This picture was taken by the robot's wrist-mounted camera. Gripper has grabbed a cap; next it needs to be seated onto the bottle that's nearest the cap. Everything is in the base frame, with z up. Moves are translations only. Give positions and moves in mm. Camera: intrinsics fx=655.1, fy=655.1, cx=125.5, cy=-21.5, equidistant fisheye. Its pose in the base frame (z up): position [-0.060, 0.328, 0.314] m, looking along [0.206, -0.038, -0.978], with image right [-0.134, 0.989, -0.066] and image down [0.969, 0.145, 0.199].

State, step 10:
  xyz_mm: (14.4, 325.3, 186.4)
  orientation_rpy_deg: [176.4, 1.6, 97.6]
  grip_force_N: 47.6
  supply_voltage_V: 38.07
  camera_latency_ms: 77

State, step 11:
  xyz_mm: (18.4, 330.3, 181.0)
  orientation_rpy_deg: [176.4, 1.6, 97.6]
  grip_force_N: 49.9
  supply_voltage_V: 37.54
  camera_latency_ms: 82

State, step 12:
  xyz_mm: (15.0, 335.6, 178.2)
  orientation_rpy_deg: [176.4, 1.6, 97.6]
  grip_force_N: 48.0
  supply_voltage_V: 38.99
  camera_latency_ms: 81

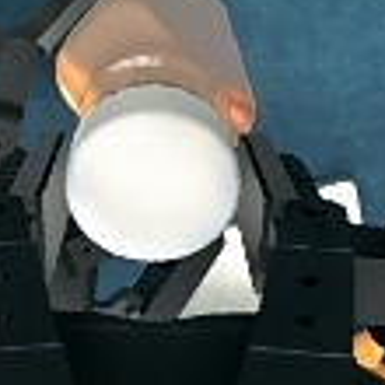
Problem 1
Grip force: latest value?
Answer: 48.0 N

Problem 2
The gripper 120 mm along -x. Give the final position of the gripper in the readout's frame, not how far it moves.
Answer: (-105.0, 335.6, 178.2)

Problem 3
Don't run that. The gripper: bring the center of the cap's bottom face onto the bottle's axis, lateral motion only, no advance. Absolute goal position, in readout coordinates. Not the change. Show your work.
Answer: Now at (15.0, 335.6, 178.2)
Move by (-0.2, -0.4, 0.0)
x: 15.0 - 0.2 = 14.8
y: 335.6 - 0.4 = 335.2
z: 178.2 + 0.0 = 178.2
Answer: (14.8, 335.2, 178.2)
